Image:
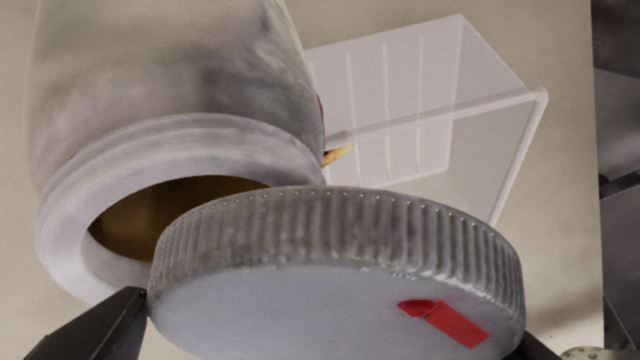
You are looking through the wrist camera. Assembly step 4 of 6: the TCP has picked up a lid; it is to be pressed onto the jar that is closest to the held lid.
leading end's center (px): (335, 276)
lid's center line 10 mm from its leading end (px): (332, 345)
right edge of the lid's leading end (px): (514, 286)
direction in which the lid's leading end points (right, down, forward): [0.06, -0.85, 0.53]
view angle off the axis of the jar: 56 deg
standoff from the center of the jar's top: 1.22 cm
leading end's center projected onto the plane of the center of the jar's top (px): (316, 209)
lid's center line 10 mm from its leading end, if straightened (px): (354, 340)

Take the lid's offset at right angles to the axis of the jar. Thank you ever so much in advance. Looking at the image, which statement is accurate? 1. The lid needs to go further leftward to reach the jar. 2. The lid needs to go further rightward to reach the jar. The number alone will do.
1

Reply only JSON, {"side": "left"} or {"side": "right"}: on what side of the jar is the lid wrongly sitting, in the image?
{"side": "right"}

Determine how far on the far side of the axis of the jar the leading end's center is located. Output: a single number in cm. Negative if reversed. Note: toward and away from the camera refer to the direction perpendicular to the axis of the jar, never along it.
-0.37

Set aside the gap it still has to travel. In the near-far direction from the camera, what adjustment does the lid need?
Move it farther from the camera.

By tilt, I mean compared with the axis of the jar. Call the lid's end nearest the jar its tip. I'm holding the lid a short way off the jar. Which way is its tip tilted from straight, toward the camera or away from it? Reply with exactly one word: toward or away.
toward

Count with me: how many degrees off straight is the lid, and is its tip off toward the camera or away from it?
6 degrees, toward the camera.

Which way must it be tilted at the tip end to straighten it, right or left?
left
